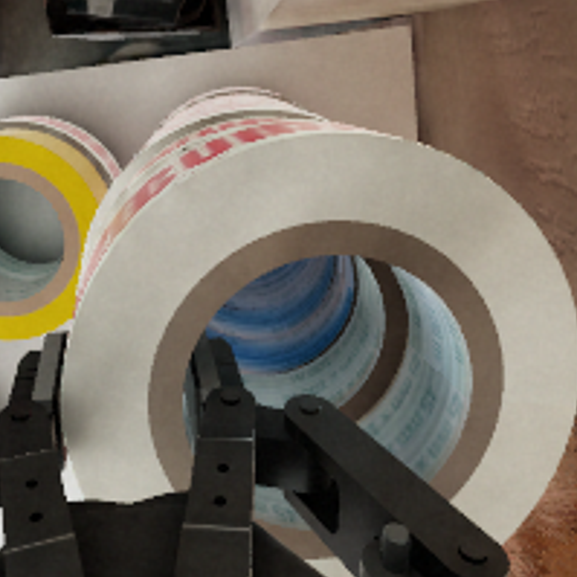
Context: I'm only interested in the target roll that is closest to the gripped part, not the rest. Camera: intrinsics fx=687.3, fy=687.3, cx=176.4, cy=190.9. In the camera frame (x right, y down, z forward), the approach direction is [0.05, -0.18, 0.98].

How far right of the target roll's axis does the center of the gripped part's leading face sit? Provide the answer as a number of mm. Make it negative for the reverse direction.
6

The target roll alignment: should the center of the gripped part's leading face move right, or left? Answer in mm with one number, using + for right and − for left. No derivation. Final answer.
-6

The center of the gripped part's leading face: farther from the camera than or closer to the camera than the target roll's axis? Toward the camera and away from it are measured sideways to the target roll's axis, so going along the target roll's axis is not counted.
closer

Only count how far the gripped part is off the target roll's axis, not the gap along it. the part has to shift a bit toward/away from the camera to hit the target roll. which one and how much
away, 3 mm

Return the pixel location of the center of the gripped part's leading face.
[291, 338]

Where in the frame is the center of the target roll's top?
[271, 325]

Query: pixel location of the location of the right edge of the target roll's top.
[471, 278]

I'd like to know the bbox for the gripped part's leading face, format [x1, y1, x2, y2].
[72, 119, 501, 533]

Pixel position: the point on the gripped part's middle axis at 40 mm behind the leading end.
[328, 397]

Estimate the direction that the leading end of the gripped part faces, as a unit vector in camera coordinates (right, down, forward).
[-0.08, -0.18, 0.98]

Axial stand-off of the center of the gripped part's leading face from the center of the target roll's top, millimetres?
Hard to tell from this far: about 13 to 39 mm. A closer look would settle it.

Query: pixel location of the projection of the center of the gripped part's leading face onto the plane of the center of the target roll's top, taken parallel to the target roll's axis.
[285, 315]

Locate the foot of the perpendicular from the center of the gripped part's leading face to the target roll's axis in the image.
[276, 349]

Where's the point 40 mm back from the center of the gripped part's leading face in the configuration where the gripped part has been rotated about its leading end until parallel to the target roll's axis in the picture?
[309, 398]
